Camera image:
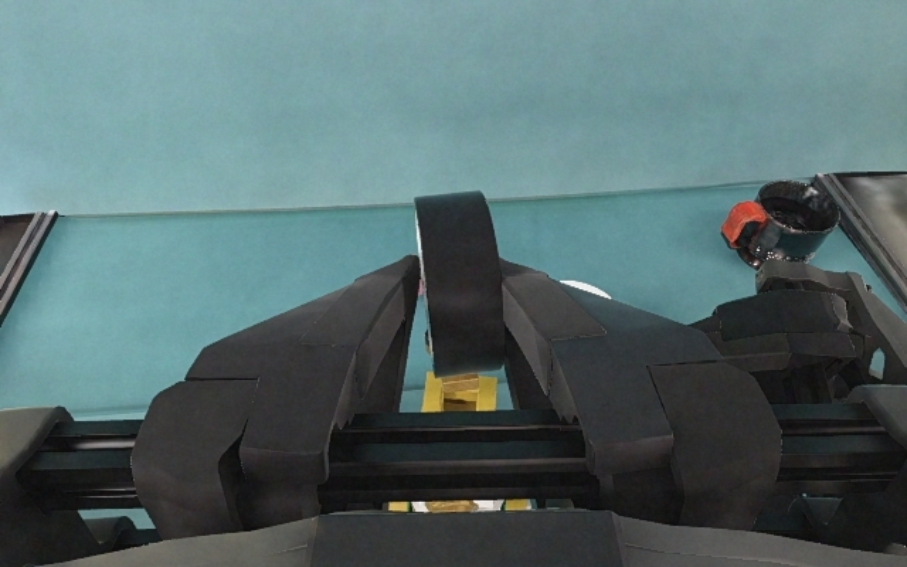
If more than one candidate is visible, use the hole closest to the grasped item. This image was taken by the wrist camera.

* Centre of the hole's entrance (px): [458, 405]
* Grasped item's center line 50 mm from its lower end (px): [456, 285]
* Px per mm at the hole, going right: 2.8
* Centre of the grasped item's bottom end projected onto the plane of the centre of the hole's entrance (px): [458, 395]
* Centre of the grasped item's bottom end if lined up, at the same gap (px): [459, 389]

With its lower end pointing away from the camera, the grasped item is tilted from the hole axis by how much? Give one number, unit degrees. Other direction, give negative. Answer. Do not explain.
-1

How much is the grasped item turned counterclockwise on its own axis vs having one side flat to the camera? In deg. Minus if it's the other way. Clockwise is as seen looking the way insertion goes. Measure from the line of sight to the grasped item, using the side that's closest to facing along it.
+7

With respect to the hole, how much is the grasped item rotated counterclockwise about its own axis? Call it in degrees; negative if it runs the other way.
+13

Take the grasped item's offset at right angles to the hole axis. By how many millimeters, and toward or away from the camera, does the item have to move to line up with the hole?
4.0 mm toward the camera.

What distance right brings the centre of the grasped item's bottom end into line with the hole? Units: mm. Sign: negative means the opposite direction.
+0.3

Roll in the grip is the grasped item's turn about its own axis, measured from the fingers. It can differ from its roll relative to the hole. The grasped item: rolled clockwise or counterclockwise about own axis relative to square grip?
Counterclockwise
